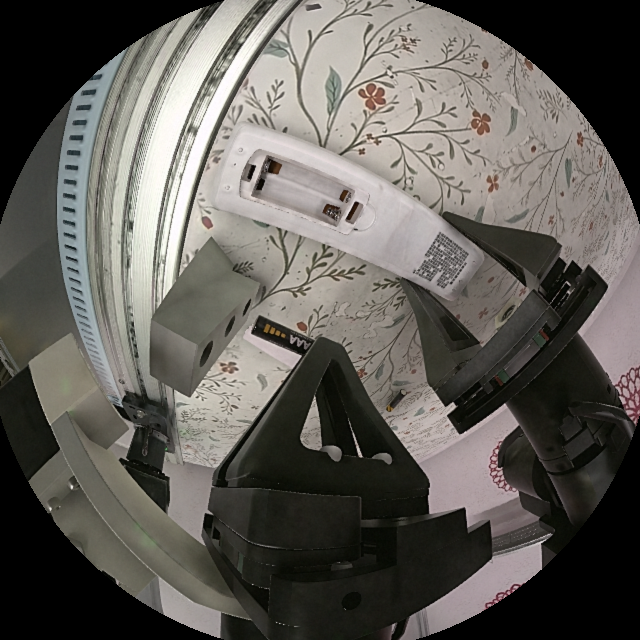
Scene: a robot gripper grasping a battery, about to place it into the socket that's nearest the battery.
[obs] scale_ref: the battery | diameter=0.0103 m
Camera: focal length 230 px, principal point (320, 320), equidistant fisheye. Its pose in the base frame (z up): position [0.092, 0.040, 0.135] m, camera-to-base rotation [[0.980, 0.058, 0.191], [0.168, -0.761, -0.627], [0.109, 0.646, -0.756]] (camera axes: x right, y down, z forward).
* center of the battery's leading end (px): (254, 323)
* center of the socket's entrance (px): (230, 326)
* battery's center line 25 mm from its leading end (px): (299, 344)
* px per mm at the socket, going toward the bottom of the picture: 2.1
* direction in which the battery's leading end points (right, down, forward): [-0.85, -0.41, -0.32]
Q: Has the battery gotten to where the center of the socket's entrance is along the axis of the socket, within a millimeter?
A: no
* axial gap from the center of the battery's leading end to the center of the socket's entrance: 10 mm
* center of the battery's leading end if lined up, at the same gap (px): (248, 335)
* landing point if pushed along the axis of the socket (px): (235, 315)
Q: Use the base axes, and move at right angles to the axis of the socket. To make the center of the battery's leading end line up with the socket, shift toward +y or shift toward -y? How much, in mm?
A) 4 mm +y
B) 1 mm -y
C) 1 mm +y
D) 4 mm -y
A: D
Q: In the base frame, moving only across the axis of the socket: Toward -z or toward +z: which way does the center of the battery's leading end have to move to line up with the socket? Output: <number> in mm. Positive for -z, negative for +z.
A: -4
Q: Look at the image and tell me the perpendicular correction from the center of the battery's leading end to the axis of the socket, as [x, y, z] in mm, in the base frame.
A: [-2.2, -3.6, 4.4]
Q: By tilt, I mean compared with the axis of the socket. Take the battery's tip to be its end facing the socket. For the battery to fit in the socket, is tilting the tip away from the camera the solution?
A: Yes
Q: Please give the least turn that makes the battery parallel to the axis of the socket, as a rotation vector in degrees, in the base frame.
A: [-4, -7, 7]
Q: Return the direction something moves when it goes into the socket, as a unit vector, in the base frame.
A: [-0.93, 0.25, -0.26]
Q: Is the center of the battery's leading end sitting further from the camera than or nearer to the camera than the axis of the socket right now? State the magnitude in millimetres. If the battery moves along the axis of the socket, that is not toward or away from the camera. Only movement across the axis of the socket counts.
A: Unclear from this view: probably between 6 mm nearer and 5 mm further. A closer look or another angle would help.
